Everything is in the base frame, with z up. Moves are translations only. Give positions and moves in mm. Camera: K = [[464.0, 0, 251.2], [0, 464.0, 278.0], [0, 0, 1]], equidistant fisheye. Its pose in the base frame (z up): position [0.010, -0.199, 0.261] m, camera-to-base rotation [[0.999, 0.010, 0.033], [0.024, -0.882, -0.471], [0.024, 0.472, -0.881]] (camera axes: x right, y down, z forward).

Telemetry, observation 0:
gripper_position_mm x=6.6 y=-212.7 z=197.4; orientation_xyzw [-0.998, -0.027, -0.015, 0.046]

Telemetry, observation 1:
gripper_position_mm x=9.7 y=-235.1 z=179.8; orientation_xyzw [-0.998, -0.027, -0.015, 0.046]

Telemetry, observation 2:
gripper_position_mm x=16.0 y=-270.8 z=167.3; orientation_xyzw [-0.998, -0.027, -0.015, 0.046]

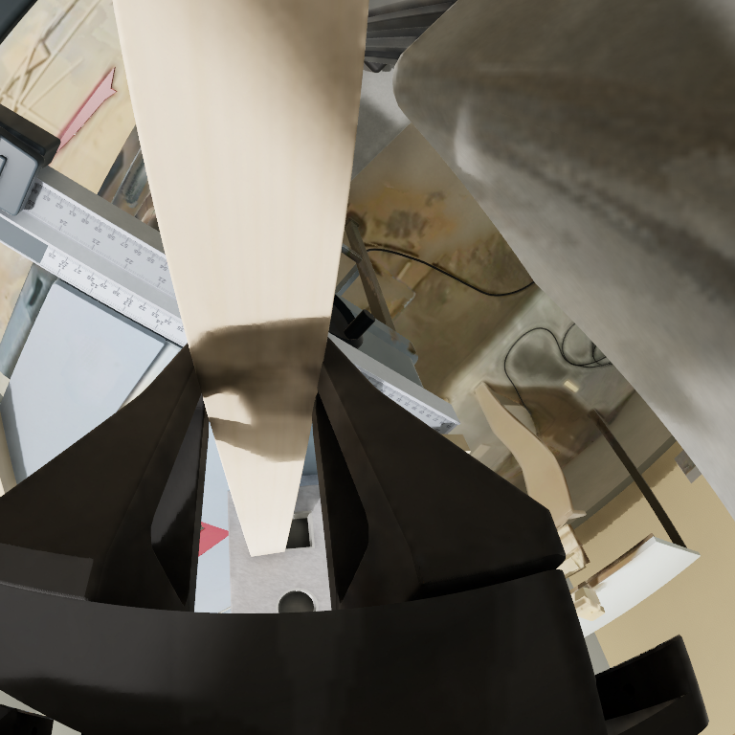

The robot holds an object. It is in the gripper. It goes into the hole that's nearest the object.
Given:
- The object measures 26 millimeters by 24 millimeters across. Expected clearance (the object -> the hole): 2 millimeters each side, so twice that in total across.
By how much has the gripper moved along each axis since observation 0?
x=9.4 y=-58.1 z=-30.1
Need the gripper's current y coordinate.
-270.8 mm
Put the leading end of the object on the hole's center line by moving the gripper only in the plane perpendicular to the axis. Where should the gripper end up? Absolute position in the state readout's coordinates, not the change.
x=35.9 y=-267.1 z=162.2
